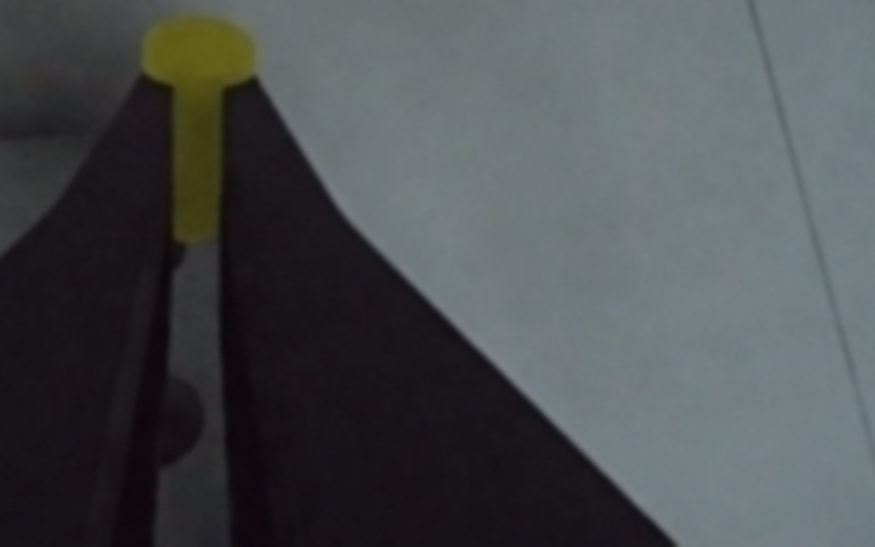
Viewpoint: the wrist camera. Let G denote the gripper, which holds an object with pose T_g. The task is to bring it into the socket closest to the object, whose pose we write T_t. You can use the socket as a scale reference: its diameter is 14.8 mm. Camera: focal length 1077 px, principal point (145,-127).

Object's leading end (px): (187,231)
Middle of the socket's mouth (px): (145,417)
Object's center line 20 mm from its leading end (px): (197,76)
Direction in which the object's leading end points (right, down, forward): [-0.04, 0.92, 0.39]
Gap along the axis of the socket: 29.2 mm

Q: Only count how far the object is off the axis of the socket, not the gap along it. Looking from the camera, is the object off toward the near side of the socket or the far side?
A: Near side

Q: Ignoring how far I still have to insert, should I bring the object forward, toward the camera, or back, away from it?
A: I should bring it back.

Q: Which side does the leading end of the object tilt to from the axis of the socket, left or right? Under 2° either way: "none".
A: Left

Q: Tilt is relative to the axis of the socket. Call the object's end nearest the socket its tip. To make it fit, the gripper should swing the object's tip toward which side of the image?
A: Right

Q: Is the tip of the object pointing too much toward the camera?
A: No

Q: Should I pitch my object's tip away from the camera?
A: No.
